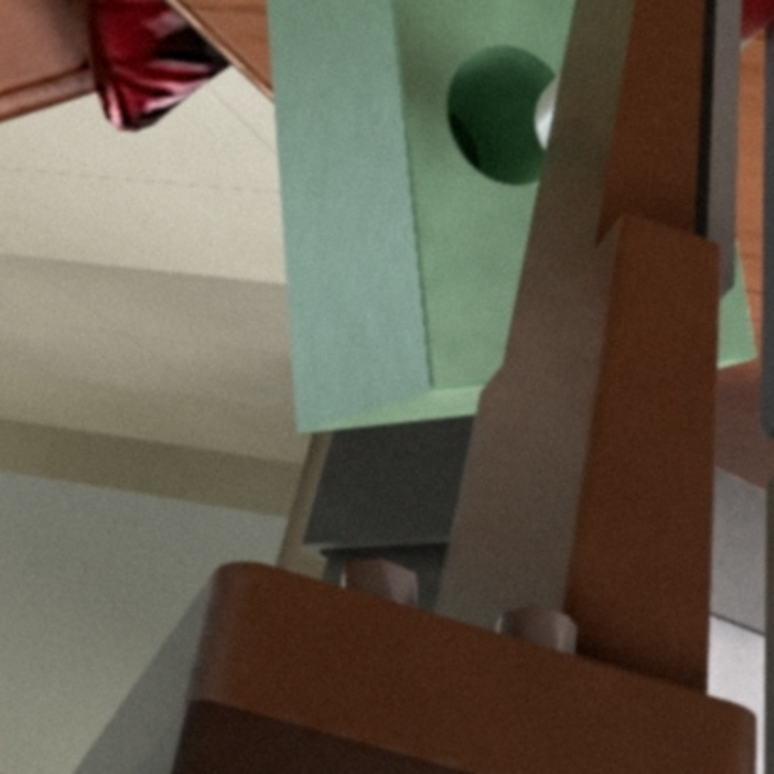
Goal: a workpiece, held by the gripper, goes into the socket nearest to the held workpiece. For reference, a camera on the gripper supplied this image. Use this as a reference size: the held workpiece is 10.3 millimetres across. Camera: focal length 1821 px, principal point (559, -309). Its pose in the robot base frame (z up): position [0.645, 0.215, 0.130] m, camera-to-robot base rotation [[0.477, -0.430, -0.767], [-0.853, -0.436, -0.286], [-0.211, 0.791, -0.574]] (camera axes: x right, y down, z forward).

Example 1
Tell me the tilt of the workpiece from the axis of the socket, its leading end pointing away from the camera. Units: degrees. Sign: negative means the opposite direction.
+1
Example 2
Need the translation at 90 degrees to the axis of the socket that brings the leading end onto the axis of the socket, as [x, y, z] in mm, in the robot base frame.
[0.0, 1.7, -4.7]
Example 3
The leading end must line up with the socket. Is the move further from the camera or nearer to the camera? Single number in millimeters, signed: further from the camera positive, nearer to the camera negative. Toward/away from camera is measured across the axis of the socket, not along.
+2.2
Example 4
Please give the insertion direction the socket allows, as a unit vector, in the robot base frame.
[-1.00, 0.00, 0.00]
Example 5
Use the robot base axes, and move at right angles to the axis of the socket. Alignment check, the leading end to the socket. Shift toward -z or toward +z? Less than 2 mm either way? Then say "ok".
-z
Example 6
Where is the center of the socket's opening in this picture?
(510, 114)
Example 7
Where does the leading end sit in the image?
(581, 128)
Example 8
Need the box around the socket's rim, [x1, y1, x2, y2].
[447, 45, 572, 185]
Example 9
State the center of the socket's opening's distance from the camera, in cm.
19.7 cm
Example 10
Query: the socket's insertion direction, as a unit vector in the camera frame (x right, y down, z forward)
[-0.48, 0.43, 0.77]
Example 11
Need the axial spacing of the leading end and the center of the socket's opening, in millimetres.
14.5
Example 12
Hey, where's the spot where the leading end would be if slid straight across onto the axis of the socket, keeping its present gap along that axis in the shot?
(576, 77)
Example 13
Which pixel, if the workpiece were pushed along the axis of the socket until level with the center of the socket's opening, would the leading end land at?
(514, 162)
